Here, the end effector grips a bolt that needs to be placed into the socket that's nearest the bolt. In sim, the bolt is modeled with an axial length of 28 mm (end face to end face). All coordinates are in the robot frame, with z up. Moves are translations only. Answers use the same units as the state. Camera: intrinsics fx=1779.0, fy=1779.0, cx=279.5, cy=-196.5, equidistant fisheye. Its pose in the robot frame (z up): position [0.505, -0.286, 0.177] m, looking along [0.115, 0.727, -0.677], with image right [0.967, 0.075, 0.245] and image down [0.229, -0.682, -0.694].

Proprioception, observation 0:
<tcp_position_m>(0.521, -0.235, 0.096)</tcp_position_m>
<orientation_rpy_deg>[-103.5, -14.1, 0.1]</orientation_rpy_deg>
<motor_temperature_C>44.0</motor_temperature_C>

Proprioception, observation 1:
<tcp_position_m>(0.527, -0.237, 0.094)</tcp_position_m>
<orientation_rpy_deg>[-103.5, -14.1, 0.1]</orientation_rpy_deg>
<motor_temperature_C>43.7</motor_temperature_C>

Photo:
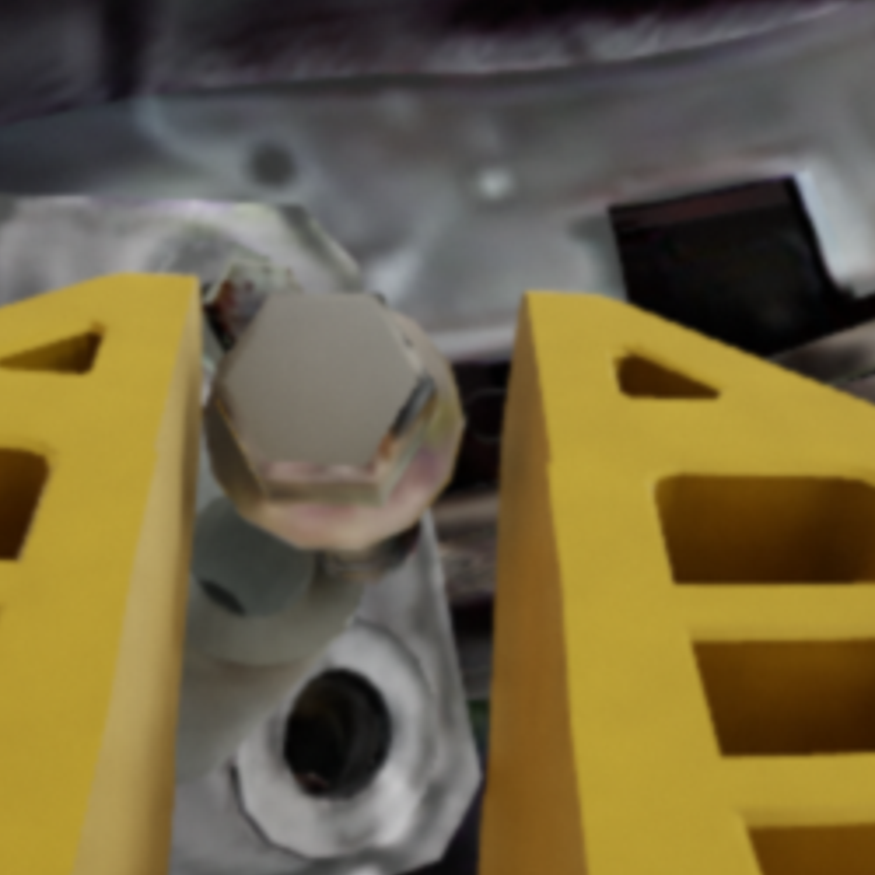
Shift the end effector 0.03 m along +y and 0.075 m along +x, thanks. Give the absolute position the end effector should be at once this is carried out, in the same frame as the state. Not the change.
(0.602, -0.207, 0.094)
